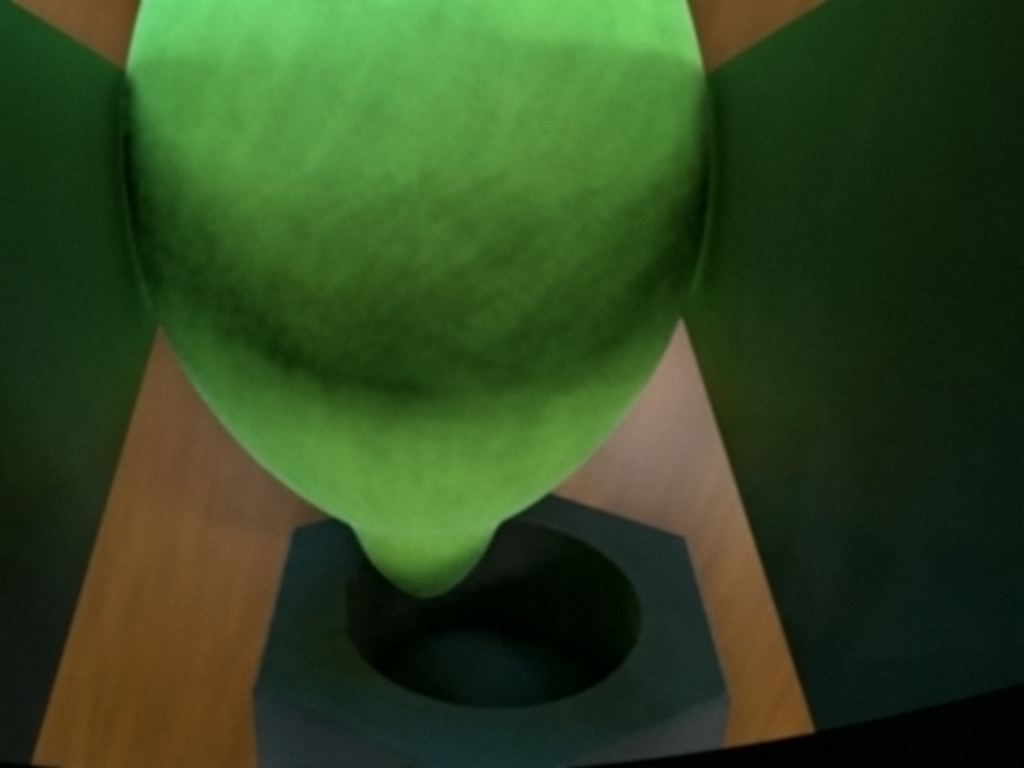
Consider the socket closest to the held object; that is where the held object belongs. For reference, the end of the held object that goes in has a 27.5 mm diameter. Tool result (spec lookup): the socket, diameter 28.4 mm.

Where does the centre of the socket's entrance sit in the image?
(492, 603)

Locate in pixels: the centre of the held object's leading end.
(426, 593)

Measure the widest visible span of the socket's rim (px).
300

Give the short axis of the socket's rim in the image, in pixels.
188

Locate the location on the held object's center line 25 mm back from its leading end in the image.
(422, 336)

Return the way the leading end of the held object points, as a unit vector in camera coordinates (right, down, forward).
[-0.01, 0.95, 0.32]

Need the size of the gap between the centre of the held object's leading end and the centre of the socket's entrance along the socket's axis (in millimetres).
1.5

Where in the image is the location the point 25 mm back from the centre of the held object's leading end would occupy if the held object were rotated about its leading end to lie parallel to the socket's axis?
(430, 353)

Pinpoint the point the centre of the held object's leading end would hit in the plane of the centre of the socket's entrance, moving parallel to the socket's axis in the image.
(426, 605)

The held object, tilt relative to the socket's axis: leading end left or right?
right

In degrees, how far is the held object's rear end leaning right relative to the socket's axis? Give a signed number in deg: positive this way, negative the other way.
-1.9

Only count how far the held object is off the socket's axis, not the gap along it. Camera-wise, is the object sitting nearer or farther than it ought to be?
nearer

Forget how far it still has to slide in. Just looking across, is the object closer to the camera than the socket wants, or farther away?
closer

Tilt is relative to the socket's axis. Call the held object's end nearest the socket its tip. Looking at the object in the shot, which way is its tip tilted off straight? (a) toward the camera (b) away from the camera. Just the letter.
a

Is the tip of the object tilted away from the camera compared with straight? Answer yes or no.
no
